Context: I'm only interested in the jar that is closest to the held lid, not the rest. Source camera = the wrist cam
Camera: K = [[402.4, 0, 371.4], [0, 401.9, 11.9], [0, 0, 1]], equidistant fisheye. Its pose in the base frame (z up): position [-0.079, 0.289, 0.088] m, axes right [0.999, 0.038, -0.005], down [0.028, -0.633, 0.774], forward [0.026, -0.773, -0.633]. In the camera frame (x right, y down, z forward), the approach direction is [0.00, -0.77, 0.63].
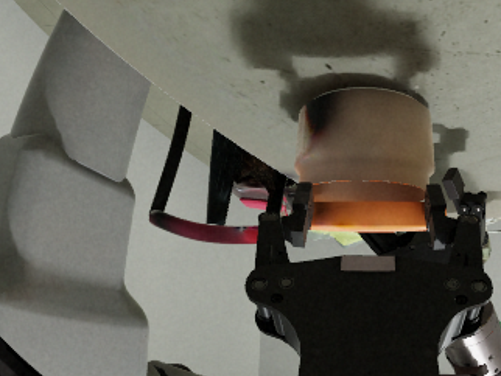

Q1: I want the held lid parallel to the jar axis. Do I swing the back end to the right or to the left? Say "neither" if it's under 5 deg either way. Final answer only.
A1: neither
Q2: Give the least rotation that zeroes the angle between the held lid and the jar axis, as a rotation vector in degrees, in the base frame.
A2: [-7, 0, 0]
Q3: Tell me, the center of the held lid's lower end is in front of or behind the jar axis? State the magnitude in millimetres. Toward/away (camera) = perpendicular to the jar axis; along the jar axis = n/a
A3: Unclear from this view: somewhere between 18.0 mm in front and 1.0 mm behind. I'd look again from closer, or from another side.
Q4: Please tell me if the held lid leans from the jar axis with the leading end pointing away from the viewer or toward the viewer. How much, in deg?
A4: Toward, 7 deg
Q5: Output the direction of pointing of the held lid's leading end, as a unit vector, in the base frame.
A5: [-0.01, 0.12, -0.99]
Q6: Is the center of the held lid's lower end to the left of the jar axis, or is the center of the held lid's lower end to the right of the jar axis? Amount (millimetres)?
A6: Right, 4.0 mm
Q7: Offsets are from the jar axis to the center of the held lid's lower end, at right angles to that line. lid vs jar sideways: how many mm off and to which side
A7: 4.0 mm, right
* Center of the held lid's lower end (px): (370, 208)
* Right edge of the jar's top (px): (429, 196)
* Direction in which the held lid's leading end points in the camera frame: [0.00, -0.84, 0.54]
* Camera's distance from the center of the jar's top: 26.4 cm
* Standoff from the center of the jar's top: 10.2 mm
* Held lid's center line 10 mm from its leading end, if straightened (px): (370, 224)
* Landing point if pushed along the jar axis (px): (370, 192)
